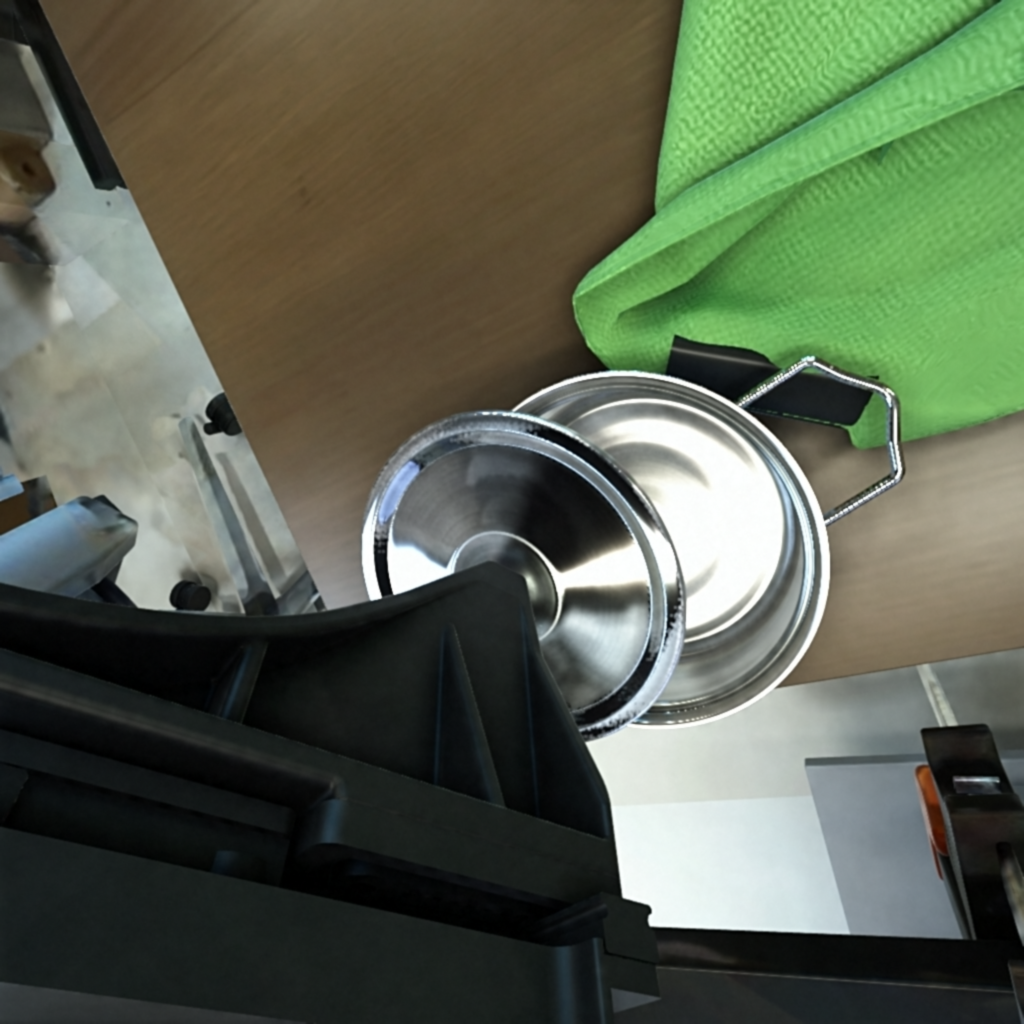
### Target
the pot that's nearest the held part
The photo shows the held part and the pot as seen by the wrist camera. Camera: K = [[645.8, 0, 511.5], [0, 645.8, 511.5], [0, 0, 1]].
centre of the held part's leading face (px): x=508, y=585
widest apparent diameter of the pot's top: 387 px
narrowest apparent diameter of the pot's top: 347 px

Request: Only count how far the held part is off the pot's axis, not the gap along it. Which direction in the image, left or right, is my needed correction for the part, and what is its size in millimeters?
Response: Right, 29.9 mm
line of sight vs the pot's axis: 25°
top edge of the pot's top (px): x=630, y=369

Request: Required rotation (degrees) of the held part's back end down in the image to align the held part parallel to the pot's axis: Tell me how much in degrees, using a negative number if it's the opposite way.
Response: -1

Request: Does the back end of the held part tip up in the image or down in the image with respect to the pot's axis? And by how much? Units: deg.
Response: down, 1°
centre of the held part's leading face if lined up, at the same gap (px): x=615, y=569
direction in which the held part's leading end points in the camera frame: [0.44, -0.30, 0.85]

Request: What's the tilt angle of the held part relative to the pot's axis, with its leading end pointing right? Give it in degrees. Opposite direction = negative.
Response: 4

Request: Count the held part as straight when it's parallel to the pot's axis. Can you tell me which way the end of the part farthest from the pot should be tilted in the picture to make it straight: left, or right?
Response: Right
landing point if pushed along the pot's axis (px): x=514, y=579
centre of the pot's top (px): x=620, y=562

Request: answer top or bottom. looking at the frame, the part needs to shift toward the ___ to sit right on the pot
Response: top
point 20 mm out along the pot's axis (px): x=600, y=592
